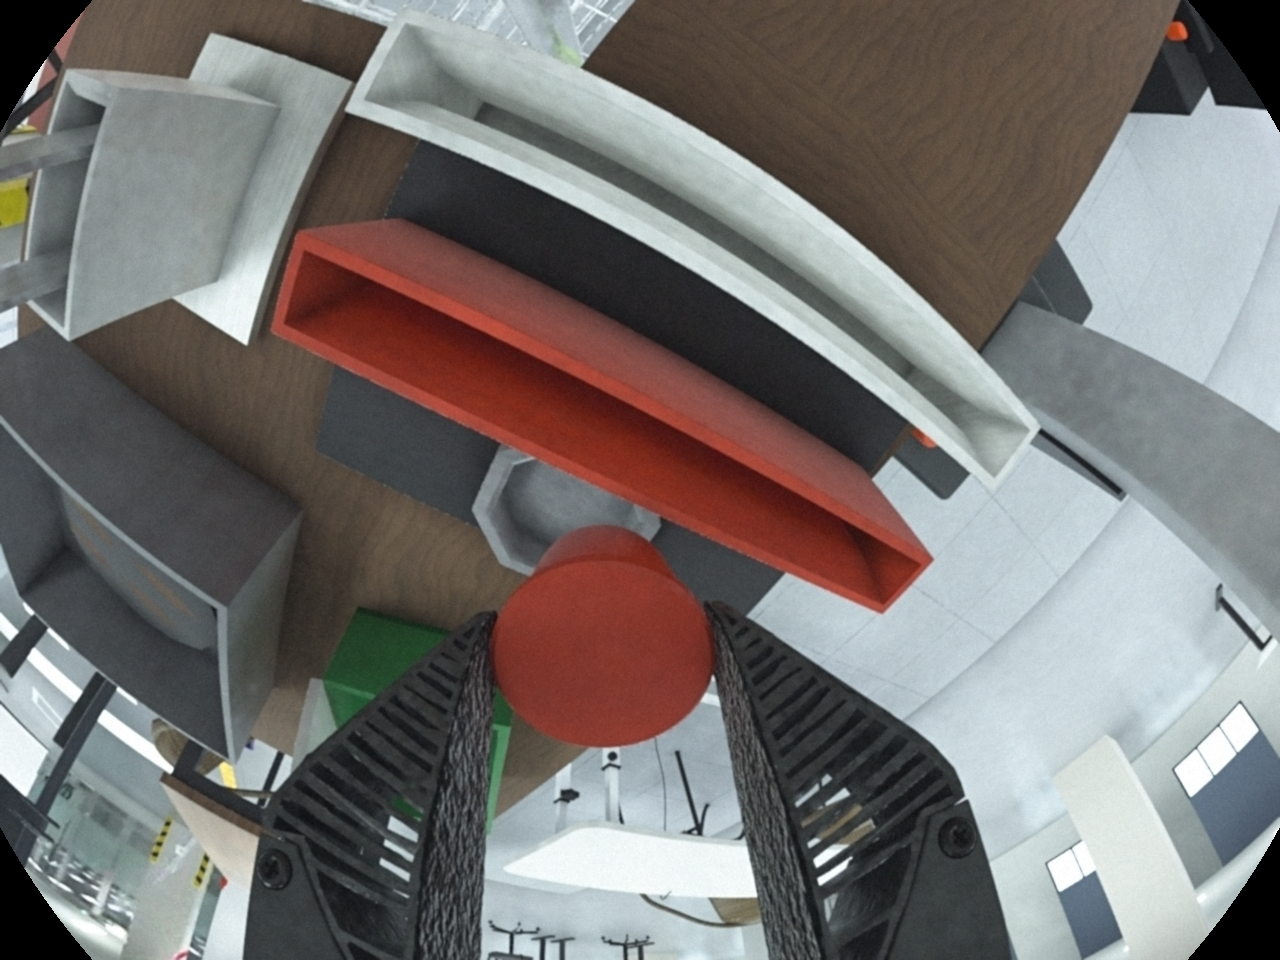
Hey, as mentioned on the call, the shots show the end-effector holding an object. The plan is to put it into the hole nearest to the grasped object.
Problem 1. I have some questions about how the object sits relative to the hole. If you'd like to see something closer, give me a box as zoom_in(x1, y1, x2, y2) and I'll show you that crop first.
zoom_in(340, 310, 860, 830)
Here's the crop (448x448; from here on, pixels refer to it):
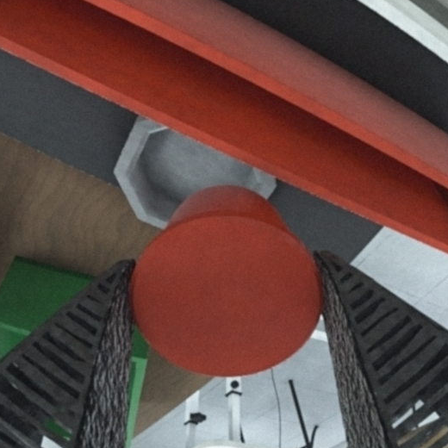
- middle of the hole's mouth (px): (193,179)
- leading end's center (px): (226,240)
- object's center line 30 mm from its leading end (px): (226,298)
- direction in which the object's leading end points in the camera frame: [-0.07, -0.21, 0.98]
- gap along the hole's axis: 0.0377 m
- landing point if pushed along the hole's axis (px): (227,166)
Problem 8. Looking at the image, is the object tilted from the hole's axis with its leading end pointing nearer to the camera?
no
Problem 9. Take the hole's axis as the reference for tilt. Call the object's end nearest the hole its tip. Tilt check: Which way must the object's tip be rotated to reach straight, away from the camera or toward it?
The tip must be rotated 18.1° toward the camera.
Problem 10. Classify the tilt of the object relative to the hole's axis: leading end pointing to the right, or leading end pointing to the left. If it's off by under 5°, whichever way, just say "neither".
neither
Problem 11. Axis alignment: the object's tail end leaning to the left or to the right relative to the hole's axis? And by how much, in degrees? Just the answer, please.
left, 1.0°
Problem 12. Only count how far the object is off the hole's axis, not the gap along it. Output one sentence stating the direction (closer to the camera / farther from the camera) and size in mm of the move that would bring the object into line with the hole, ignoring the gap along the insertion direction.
Move it 6.8 mm farther from the camera.
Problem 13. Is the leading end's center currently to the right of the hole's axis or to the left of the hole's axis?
right
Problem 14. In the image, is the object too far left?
No
